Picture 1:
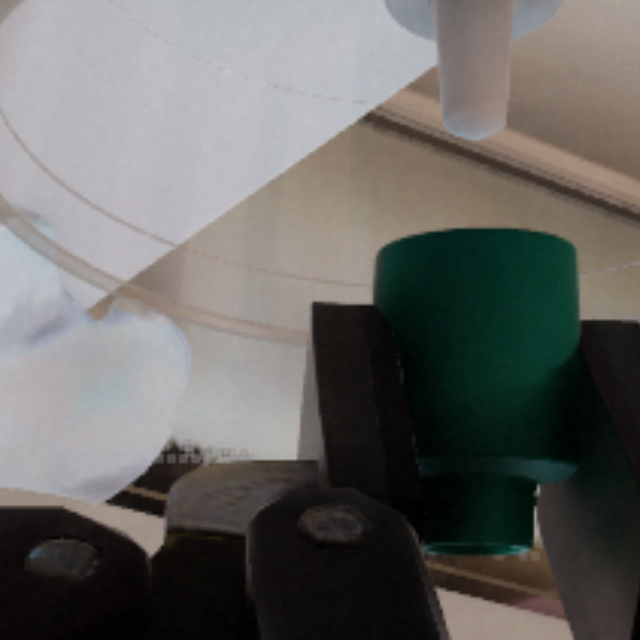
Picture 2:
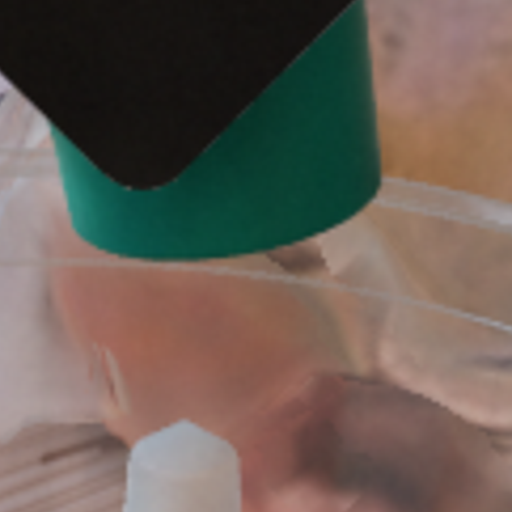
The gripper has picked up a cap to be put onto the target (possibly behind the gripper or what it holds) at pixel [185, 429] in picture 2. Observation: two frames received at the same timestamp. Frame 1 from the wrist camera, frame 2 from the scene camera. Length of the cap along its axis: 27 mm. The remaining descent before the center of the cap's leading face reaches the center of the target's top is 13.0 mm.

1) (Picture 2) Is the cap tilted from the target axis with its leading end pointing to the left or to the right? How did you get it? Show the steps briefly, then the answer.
Leading end at [227, 205]
10 mm back along its center line: [197, 20]
If it were straight, that would be at [234, 17]
The difference has a component of 37.6 px to the left
At about 19.54 px/mm, that's 37.6 / 19.54 = 1.9 mm
Its tail end leans asin(1.9 / 10) = 11° that way, so its leading end points to the right
So: Right
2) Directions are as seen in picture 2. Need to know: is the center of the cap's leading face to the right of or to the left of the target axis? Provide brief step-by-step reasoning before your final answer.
Leading end at [227, 205], target at [185, 429]
Gap along the axis ≈ 13.0 mm
Pushed straight on, it lands at [218, 431]
Its miss has a component of 33.9 px to the right
Scale that way ≈ 18.13 px/mm
Offset = 33.9 / 18.13 = 1.9 mm
So: Right
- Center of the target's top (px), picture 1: [474, 135]
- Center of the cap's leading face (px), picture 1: [475, 249]
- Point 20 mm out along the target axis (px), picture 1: [474, 328]
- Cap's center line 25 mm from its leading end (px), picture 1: [472, 524]
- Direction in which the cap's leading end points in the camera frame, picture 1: [0.04, -0.97, 0.24]
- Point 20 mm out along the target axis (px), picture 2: [196, 74]
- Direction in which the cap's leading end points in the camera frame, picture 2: [0.17, 0.89, 0.42]
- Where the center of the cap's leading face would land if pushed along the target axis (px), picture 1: [475, 125]
